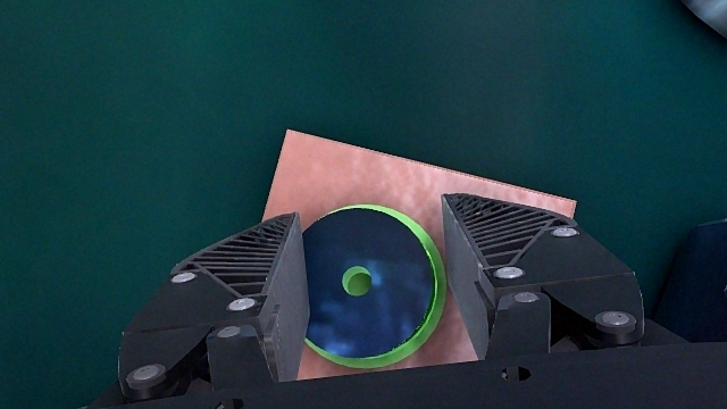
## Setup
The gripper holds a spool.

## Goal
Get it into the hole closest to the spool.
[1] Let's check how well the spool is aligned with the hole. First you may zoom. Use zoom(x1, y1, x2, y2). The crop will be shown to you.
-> zoom(230, 159, 480, 409)
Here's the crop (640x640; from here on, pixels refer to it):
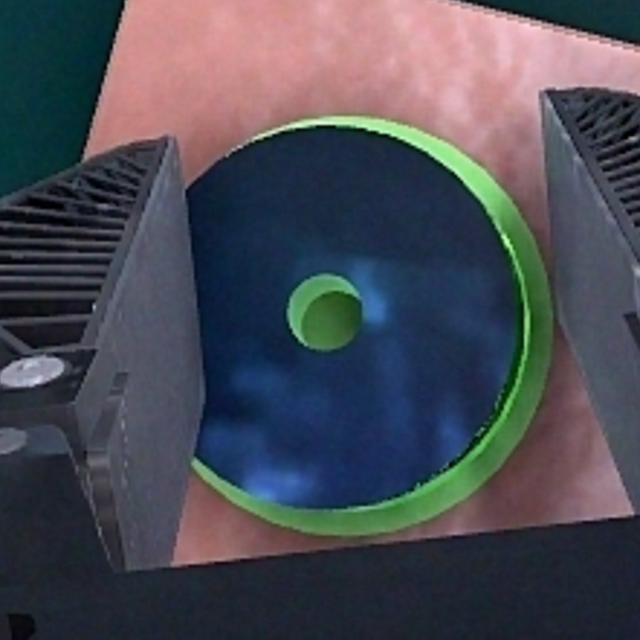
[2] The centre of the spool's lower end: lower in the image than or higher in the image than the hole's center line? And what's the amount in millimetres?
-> 0.1 mm lower
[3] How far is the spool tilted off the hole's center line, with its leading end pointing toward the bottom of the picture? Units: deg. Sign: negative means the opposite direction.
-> 8
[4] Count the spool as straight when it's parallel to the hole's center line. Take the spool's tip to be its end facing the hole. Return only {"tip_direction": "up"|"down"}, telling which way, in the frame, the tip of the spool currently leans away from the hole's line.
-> {"tip_direction": "down"}
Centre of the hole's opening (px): (344, 323)
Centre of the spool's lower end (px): (336, 326)
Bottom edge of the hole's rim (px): (344, 512)
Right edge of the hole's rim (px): (529, 323)
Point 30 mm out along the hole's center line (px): (327, 332)
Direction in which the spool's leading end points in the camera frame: [0.08, 0.23, 0.97]
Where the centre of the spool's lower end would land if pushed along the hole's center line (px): (339, 324)
